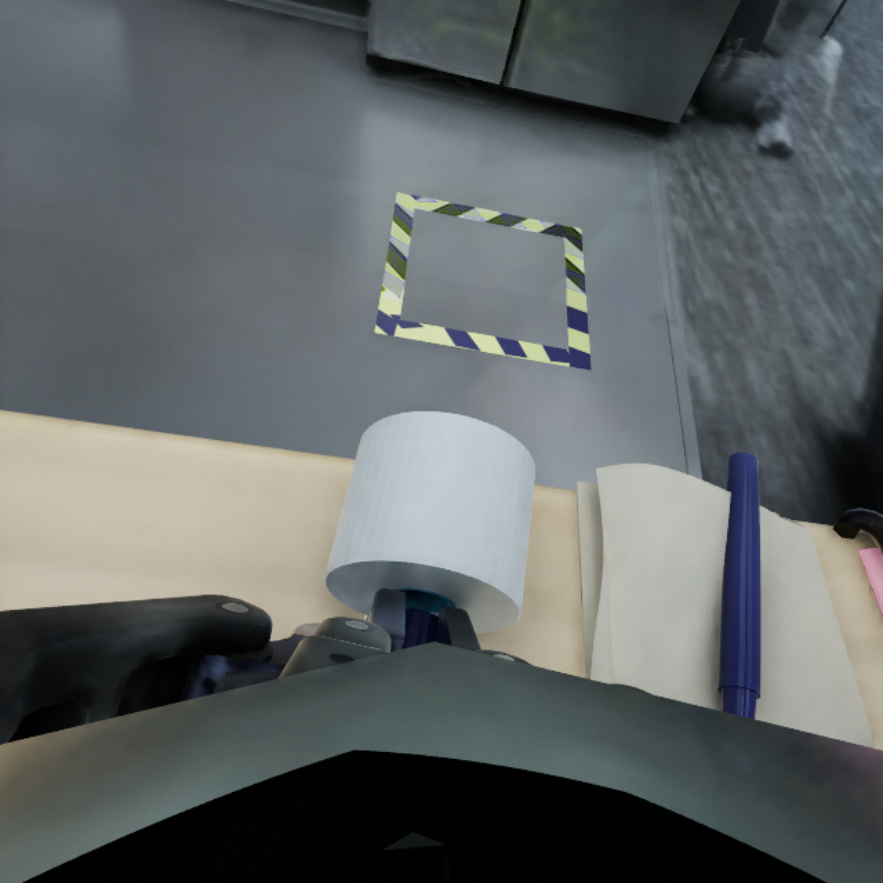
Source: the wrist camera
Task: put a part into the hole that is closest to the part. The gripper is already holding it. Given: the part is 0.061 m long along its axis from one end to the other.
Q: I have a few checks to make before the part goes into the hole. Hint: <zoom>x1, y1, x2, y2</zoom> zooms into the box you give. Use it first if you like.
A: <zoom>350, 560, 490, 700</zoom>
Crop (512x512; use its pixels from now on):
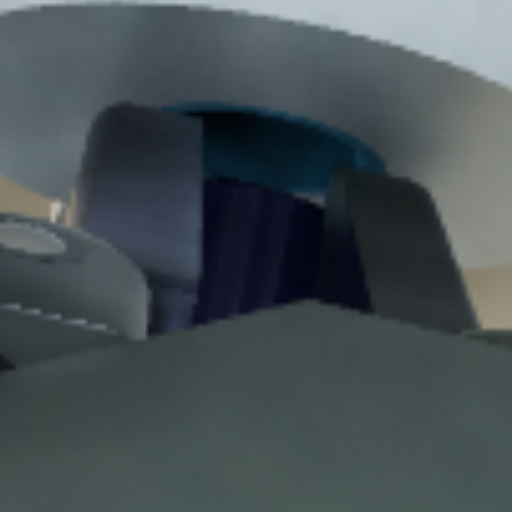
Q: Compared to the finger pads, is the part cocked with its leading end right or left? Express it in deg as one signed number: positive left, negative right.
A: 0.9
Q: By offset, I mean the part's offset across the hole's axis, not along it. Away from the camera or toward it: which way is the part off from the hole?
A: away
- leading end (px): (250, 210)
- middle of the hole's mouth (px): (261, 150)
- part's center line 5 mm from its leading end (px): (235, 291)
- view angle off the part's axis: 74.4°
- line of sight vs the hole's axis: 71.2°
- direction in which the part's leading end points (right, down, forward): [0.16, -0.85, 0.50]
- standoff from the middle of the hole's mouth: 2.8 mm
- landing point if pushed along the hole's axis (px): (258, 166)
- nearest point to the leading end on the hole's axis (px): (253, 195)
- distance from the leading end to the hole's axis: 2.9 mm
